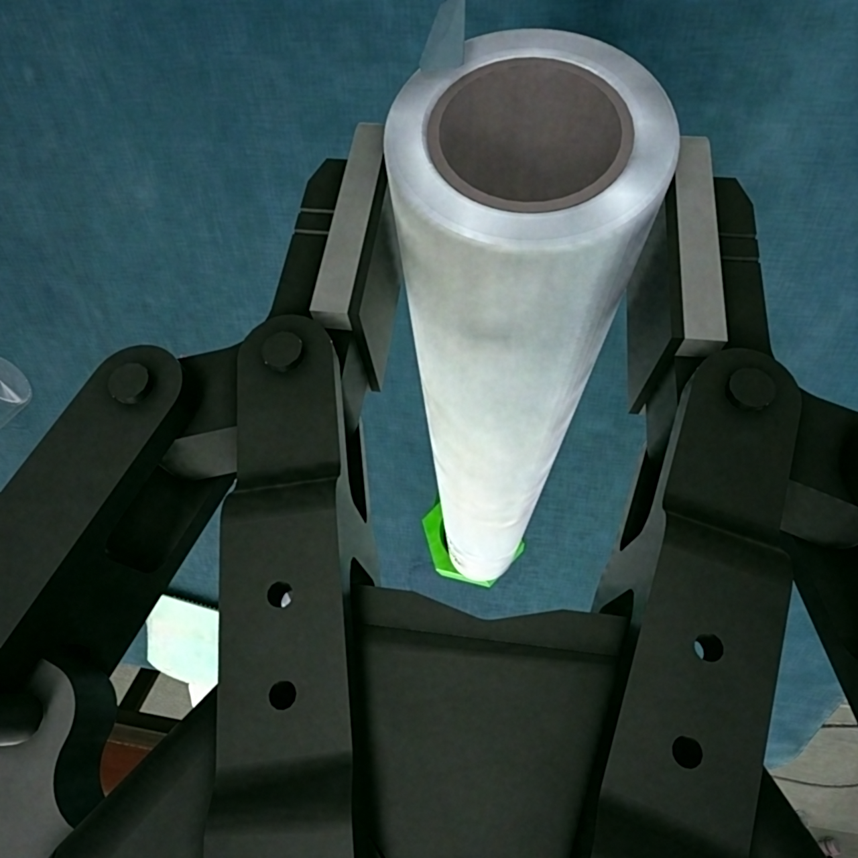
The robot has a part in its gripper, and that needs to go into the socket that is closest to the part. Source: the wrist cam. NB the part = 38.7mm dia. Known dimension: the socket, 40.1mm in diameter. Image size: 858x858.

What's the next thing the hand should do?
Tilt the part's back end 3.7 degrees left and 2.7 degrees toward the bottom of the picture, pivoting on its leading end. Move the part 5.5 mm left and 10.8 mm toward the top of the picture. Then push it straight in.
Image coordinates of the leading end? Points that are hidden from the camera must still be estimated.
(481, 548)
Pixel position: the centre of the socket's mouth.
(472, 531)
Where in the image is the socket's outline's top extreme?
(471, 498)
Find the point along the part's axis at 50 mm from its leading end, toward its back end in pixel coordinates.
(483, 530)
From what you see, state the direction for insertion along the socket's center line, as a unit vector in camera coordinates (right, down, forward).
[0.12, 0.32, 0.94]
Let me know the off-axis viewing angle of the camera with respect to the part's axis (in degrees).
10.4 degrees
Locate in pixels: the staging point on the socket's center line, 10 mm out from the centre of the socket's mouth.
(471, 528)
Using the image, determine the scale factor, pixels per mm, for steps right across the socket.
1.6
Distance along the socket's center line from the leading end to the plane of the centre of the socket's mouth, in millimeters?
Unclear from nearly end-on: roughly 0 to 26 mm. A side view would help.
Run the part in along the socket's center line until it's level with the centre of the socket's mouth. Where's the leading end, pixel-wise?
(481, 548)
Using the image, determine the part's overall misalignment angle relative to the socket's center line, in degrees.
4.6 degrees
